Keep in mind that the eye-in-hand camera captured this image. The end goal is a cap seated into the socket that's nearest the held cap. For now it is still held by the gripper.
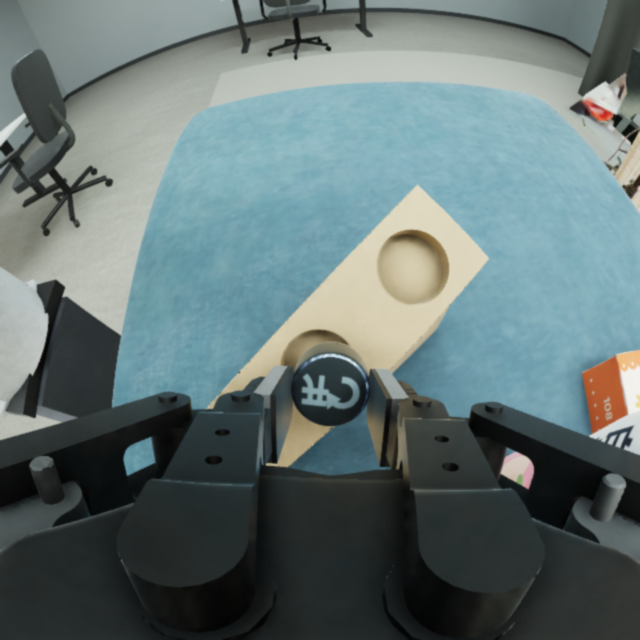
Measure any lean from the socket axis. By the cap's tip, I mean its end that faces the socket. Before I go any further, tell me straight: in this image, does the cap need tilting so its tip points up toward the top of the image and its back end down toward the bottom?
No

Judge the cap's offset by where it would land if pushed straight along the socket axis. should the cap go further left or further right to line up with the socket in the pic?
further left
